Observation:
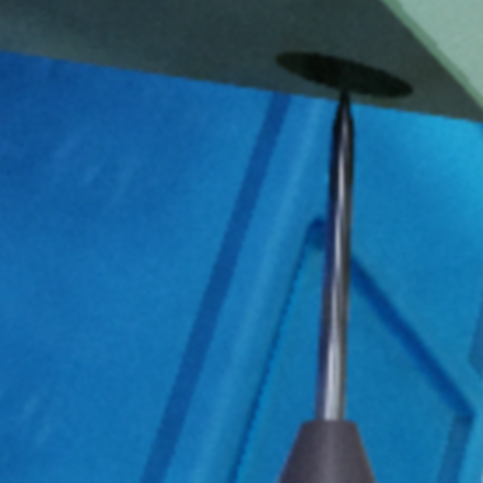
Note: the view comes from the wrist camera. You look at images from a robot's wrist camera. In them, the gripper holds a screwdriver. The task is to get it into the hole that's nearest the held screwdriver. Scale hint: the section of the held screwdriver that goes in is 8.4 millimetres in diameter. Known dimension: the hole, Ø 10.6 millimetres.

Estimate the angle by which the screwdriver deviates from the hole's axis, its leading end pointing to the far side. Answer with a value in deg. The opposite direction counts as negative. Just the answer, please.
16
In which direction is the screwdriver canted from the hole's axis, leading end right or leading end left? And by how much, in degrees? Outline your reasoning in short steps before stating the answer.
Leading end at (344, 90)
20 mm back along its center line: (332, 366)
If it were straight, that would be at (273, 368)
The difference has a component of 54.2 px right
At about 14.86 px/mm, that's 54.2 / 14.86 = 3.6 mm
Its back end leans asin(3.6 / 20) = 10° that way, so its leading end points left
Answer: left, 10°
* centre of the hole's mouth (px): (343, 75)
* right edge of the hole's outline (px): (412, 92)
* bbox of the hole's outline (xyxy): [274, 52, 412, 97]
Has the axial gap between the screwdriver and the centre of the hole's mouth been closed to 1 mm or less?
yes
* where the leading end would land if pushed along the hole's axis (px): (347, 81)
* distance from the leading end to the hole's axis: 1.7 mm
